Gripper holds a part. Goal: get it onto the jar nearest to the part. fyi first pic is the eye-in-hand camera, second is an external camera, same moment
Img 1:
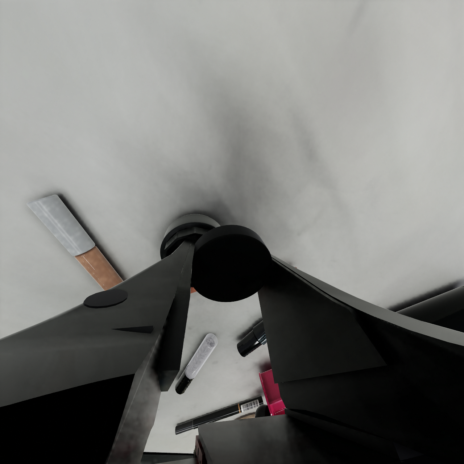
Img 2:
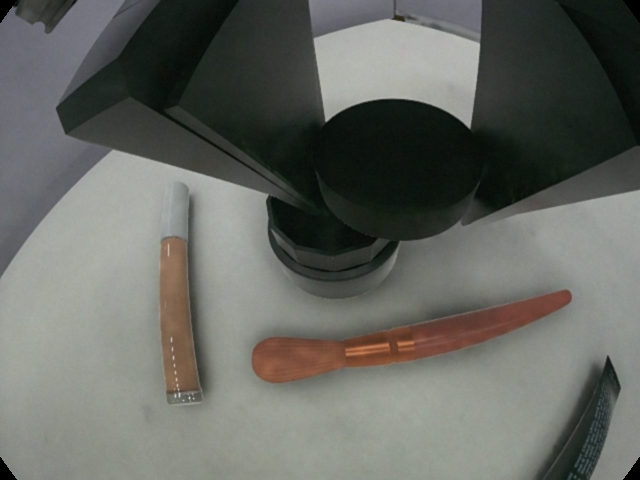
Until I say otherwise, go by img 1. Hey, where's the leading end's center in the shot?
[229, 258]
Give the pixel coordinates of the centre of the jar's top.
[196, 262]
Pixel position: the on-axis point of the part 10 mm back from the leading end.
[231, 269]
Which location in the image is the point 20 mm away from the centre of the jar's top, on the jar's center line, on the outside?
[196, 285]
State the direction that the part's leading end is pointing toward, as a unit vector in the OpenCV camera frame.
[-0.14, -0.44, 0.89]
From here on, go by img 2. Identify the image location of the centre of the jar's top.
[331, 196]
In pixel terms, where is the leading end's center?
[397, 173]
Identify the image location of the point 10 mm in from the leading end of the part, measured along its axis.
[398, 148]
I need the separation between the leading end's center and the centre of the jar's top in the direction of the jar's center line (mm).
4.3
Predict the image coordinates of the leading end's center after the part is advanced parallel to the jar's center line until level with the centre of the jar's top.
[395, 183]
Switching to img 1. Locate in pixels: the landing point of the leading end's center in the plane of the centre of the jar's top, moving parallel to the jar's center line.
[227, 255]
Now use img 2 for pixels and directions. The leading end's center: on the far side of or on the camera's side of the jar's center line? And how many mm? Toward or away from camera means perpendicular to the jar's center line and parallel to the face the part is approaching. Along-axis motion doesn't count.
6.1 mm to the far side
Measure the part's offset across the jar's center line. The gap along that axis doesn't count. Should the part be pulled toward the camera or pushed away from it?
pulled
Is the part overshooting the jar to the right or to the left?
right
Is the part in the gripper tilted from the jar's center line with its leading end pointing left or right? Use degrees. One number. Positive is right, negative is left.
+3
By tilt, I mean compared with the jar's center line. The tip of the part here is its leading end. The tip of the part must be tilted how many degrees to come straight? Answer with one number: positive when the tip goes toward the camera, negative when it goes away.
+2°
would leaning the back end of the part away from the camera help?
yes
